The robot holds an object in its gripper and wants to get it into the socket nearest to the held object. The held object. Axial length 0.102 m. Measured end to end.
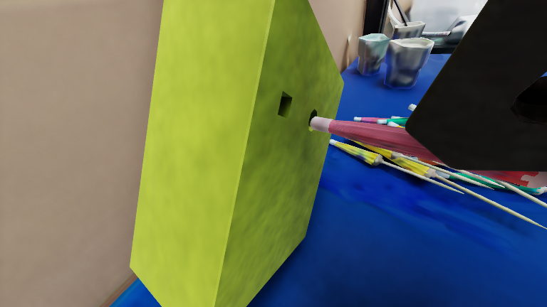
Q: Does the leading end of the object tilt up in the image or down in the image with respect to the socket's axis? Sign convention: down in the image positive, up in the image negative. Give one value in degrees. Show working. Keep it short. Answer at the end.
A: Leading end at (312, 122)
20 mm back along its center line: (366, 133)
If it were straight, that would be at (369, 132)
The difference has a component of 1.9 px down in the image
At about 3.2 px/mm, that's 1.9 / 3.2 = 0.6 mm
Its tail end leans asin(0.6 / 20) = 2° that way, so its leading end points up in the image
Final answer: -2
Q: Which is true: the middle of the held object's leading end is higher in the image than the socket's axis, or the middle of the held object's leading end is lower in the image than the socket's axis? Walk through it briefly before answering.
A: Leading end at (312, 122), socket at (312, 120)
Gap along the axis ≈ 2.7 mm
Pushed straight in, it lands at (305, 121)
Its miss has a component of 2.2 px down in the image
Scale that way ≈ 2.48 px/mm
Offset = 2.2 / 2.48 = 0.9 mm
Final answer: lower
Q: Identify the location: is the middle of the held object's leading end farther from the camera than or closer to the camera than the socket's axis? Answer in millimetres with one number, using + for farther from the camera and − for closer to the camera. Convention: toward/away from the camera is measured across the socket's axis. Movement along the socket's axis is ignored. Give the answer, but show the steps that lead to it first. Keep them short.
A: Leading end at (312, 122), socket at (312, 120)
Gap along the axis ≈ 2.7 mm
Pushed straight in, it lands at (305, 121)
Its miss has a component of 6.9 px closer to the camera
Scale that way ≈ 0.85 px/mm
Offset = 6.9 / 0.85 = 8.1 mm
Final answer: -8.1
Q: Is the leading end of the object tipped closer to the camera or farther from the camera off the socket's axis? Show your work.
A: If it were straight, the object would be seen about 71° from end-on
It's seen about 58° from end-on
Its tail end leans 71 - 58 = 13° closer to the camera, so its leading end points farther from the camera
Final answer: farther
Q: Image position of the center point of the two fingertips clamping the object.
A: (432, 135)
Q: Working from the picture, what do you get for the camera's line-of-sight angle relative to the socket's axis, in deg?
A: 71 degrees
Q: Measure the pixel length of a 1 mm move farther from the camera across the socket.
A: 0.8
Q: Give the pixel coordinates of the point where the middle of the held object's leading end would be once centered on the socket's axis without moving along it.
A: (319, 121)
